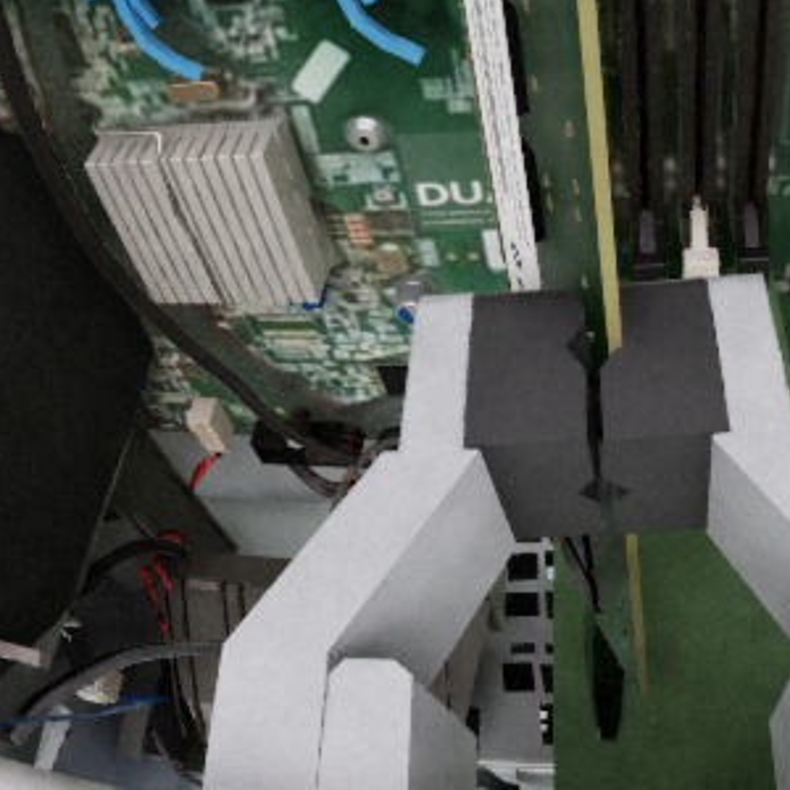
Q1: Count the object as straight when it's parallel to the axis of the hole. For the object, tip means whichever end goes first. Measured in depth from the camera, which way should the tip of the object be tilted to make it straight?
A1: Away from the camera
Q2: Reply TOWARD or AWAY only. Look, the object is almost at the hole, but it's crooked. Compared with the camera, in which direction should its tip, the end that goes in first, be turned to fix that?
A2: AWAY
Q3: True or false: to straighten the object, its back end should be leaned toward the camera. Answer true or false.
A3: true
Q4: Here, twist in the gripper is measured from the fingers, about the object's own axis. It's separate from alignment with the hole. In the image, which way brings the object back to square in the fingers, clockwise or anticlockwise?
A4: clockwise
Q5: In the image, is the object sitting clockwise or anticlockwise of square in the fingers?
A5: anticlockwise
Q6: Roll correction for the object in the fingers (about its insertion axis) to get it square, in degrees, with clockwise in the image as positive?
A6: 23°
